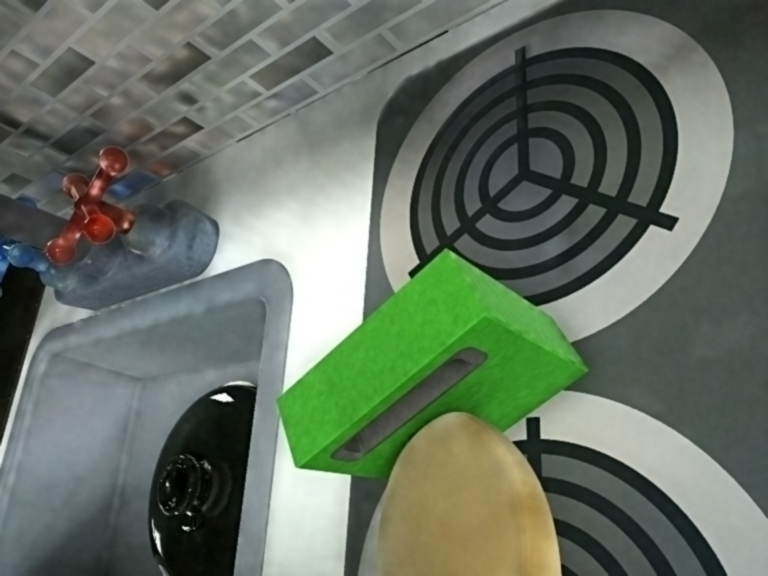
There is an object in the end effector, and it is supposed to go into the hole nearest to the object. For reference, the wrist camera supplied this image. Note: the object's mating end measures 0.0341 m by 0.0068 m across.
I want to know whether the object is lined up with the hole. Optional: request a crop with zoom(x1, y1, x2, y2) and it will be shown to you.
zoom(250, 266, 560, 576)
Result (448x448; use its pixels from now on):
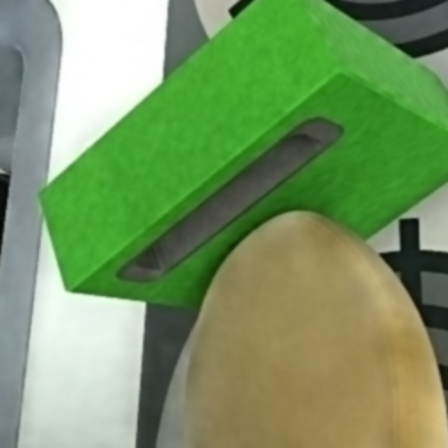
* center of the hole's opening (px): (226, 206)
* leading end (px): (260, 233)
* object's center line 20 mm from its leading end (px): (288, 345)
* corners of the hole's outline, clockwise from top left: (128, 265), (296, 130), (328, 143), (165, 271)
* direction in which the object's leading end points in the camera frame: [-0.15, -0.66, 0.74]
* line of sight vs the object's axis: 56 deg
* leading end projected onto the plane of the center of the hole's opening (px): (256, 226)

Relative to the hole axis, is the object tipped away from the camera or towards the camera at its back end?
towards

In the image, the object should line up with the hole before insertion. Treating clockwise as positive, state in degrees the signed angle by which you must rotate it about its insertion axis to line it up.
+7°

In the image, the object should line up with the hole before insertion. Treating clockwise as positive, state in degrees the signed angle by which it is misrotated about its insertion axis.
-7°

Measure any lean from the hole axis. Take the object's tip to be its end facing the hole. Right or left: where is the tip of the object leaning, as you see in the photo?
right

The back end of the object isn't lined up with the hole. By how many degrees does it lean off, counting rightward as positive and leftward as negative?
-9°

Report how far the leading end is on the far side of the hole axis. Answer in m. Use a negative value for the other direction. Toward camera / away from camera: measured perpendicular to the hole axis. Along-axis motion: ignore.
0.011

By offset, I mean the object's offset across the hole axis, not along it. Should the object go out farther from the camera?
No
